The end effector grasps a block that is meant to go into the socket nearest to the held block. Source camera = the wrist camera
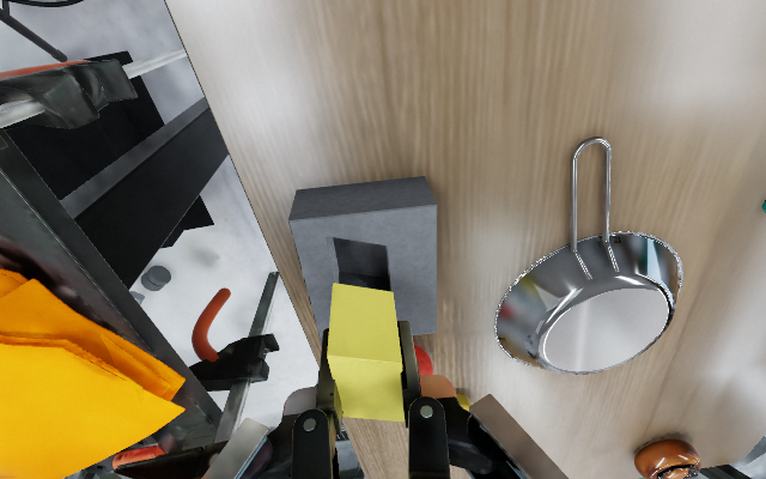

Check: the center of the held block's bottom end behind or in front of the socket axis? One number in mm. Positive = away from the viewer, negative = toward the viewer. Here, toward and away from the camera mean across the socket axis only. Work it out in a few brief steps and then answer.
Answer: Leading end at (367, 317), socket at (361, 273)
Gap along the axis ≈ 23.5 mm
Pushed straight in, it lands at (365, 285)
Its miss has a component of 11.8 px away from the viewer
Scale that way ≈ 1.45 px/mm
Offset = 11.8 / 1.45 = 8.1 mm
Answer: +8.1

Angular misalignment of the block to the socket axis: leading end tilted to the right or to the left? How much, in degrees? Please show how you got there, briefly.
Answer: Leading end at (367, 317)
30 mm back along its center line: (369, 370)
If it were straight, that would be at (370, 370)
The difference has a component of 1.1 px to the left
At about 2.41 px/mm, that's 1.1 / 2.41 = 0.5 mm
Its tail end leans asin(0.5 / 30) = 1° that way, so its leading end points to the right
Answer: Right, 1°

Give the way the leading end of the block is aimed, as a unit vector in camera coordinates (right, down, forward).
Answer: [-0.06, -0.55, 0.83]
